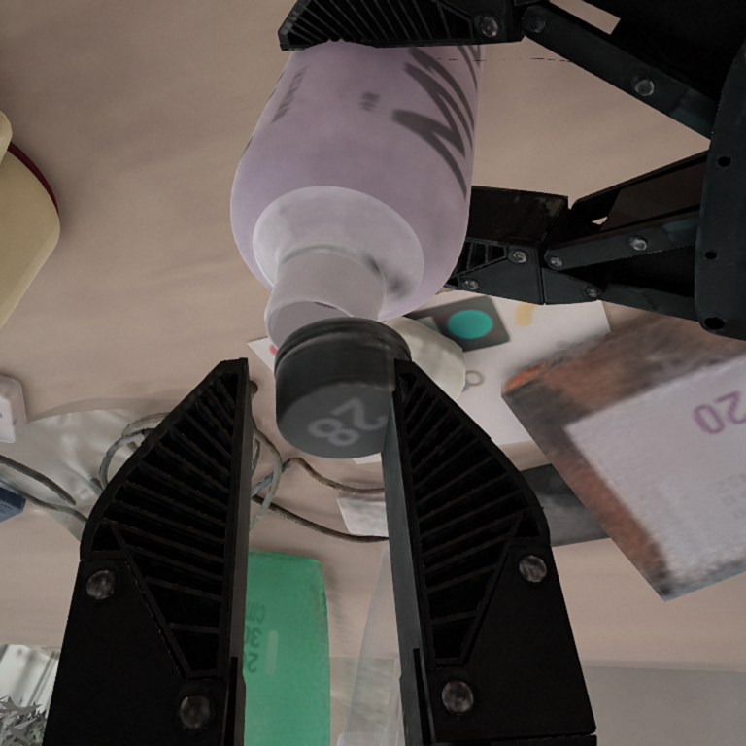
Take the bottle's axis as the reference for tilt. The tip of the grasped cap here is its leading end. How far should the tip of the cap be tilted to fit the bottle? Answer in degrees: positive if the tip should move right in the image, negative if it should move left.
+13°
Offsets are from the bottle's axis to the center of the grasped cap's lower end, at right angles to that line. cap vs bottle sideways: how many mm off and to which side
7.1 mm, right
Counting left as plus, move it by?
7.1 mm
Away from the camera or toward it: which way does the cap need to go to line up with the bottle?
toward
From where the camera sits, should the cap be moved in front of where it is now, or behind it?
in front
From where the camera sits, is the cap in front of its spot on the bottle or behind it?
behind
